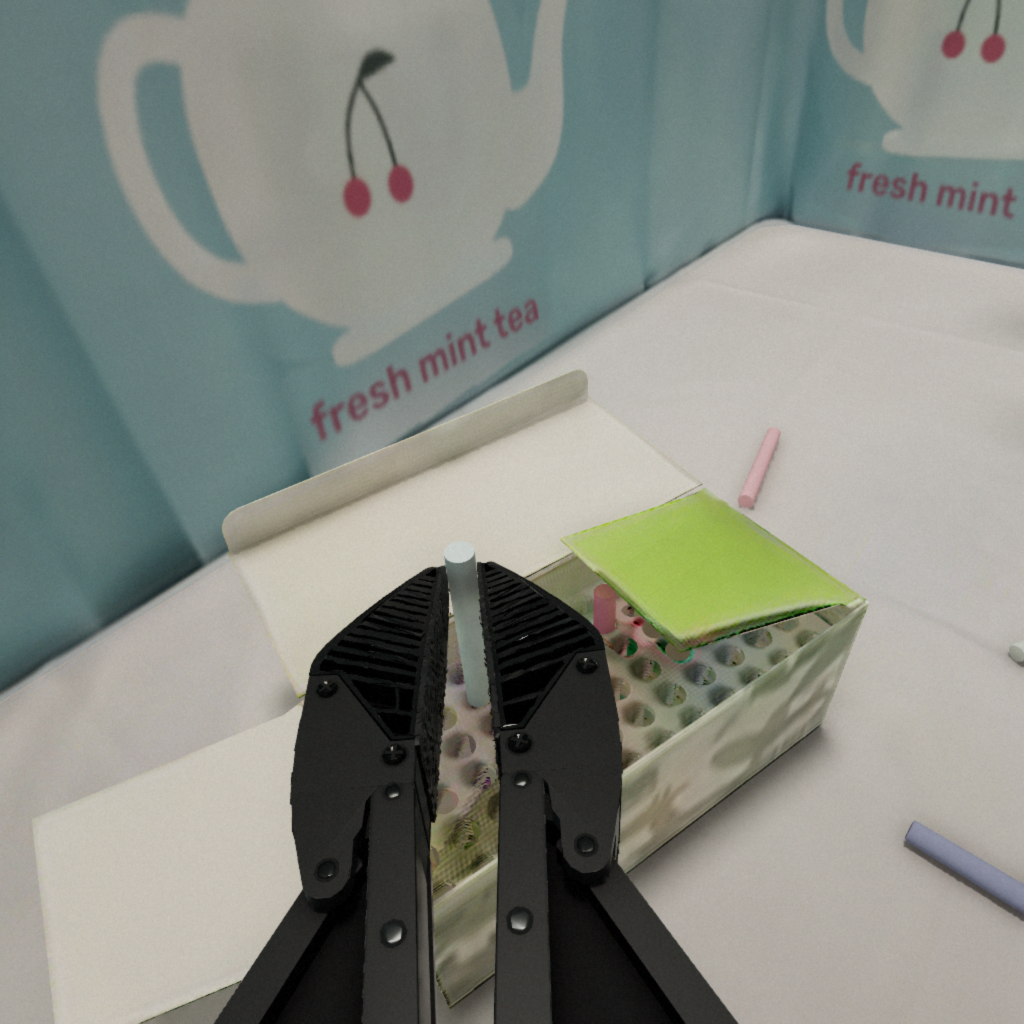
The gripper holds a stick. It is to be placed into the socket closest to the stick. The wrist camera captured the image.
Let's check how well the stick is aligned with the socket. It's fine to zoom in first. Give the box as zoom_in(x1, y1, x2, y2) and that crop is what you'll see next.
zoom_in(420, 630, 520, 730)
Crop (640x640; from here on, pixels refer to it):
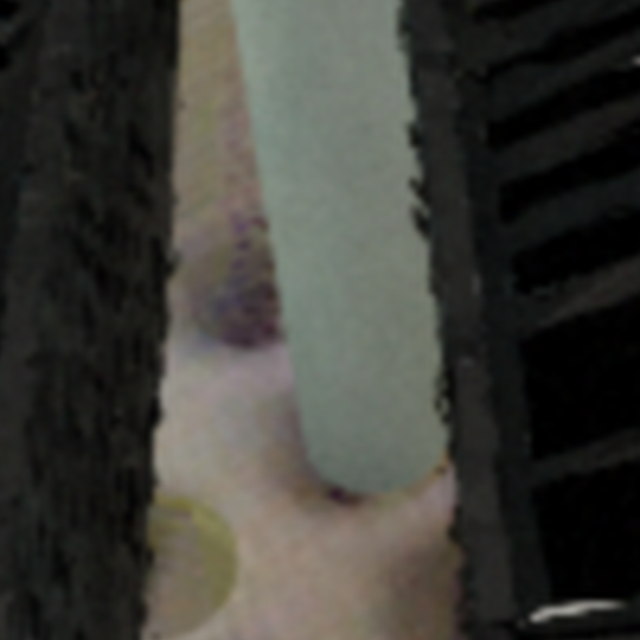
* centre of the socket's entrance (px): (377, 438)
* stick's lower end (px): (377, 435)
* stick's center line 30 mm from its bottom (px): (330, 86)
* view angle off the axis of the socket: 35 degrees
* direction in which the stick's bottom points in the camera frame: [0.05, 0.75, 0.66]
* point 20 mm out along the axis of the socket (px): (335, 211)
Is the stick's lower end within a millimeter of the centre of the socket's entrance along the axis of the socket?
yes
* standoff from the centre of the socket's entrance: 0.6 mm
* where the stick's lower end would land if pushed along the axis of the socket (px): (378, 441)
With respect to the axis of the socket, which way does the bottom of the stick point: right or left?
left
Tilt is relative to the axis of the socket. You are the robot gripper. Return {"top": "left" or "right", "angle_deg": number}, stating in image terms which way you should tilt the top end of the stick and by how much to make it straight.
{"top": "left", "angle_deg": 2}
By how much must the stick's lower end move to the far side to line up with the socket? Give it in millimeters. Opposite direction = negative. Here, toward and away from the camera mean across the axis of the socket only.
0.2
